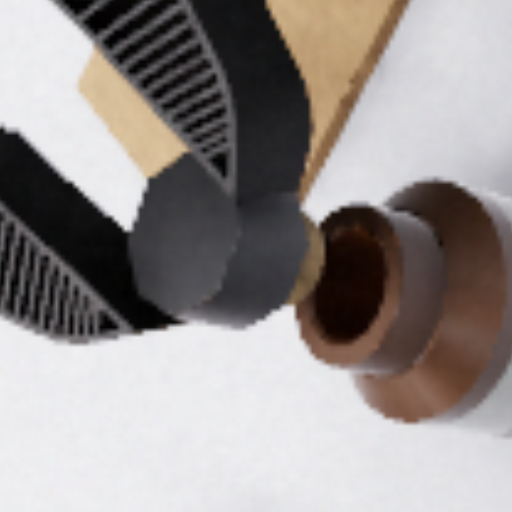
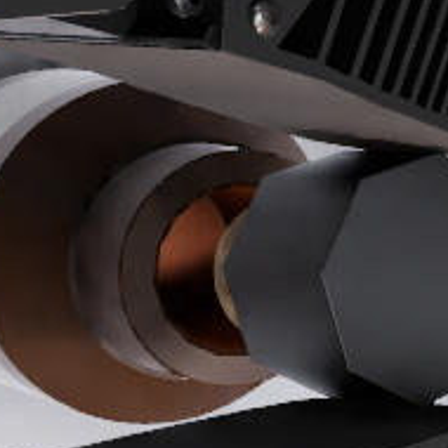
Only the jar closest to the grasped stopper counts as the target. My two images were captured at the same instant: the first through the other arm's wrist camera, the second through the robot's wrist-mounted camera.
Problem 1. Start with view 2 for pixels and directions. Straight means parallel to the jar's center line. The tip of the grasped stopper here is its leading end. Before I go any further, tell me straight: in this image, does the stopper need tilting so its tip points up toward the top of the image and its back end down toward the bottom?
Yes

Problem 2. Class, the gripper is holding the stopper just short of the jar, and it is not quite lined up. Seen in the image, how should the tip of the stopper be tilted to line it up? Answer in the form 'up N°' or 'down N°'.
up 6°

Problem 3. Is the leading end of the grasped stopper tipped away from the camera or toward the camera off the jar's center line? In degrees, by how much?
toward, 4°

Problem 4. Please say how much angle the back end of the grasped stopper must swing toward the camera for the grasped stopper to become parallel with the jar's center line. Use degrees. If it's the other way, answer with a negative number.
4

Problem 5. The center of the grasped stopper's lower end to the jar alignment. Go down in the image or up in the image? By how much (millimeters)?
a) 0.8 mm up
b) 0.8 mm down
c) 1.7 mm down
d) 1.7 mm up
b

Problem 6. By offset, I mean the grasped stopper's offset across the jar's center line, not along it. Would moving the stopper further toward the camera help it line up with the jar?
No

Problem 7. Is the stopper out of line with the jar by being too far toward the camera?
Yes
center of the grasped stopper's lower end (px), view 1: (289, 258)
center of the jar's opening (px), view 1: (345, 284)
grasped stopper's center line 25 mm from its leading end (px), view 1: (197, 236)
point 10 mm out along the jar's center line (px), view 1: (307, 276)
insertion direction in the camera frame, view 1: [0.88, 0.06, 0.47]
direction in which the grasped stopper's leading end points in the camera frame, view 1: [0.81, 0.05, 0.58]
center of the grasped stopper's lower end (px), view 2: (279, 270)
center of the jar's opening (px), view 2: (244, 269)
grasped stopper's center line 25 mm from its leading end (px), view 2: (409, 277)
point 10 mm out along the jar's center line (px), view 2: (284, 277)
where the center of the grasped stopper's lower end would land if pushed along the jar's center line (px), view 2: (224, 259)
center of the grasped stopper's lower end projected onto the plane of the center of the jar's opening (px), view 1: (342, 269)

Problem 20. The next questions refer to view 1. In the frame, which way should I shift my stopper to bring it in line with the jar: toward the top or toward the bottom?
bottom
